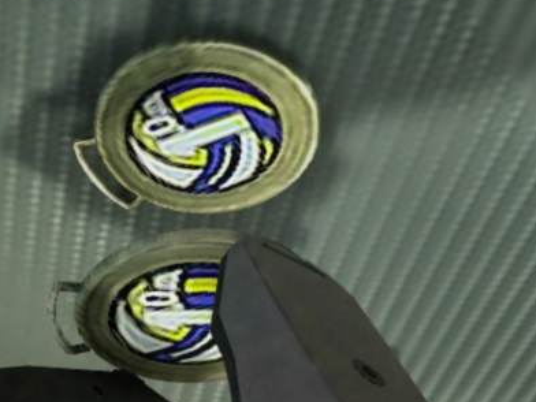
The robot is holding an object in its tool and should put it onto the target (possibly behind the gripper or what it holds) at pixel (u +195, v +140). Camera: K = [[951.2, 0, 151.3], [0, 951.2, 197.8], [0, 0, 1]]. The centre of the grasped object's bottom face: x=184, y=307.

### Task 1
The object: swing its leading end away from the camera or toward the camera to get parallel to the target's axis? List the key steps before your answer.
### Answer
If it were straight, the object would be seen about 51° from end-on
It's seen about 54° from end-on
Its rear end leans 54 - 51 = 3° away from the camera, so its leading end points toward the camera
Answer: Away

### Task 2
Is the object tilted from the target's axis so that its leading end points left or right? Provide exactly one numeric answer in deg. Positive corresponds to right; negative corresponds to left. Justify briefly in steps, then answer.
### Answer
Leading end at x=184, y=307
10 mm back along its center line: x=187, y=360
If it were straight, that would be at x=183, y=358
The difference has a component of 3.9 px right
At about 6.53 px/mm, that's 3.9 / 6.53 = 0.6 mm
Its rear end leans asin(0.6 / 10) = 3° that way, so its leading end points left
Answer: -3

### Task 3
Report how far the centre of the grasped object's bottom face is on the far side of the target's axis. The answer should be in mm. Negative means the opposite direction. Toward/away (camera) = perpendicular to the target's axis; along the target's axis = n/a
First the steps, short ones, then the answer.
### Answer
Leading end at x=184, y=307, target at x=195, y=140
Gap along the axis ≈ 29.6 mm
Pushed straight on, it lands at x=185, y=182
Its miss has a component of 42.1 px away from the camera
Scale that way ≈ 4.17 px/mm
Offset = 42.1 / 4.17 = 10.1 mm
Answer: 10.1

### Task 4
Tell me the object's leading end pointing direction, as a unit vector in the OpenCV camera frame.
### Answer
[-0.03, -0.73, 0.68]
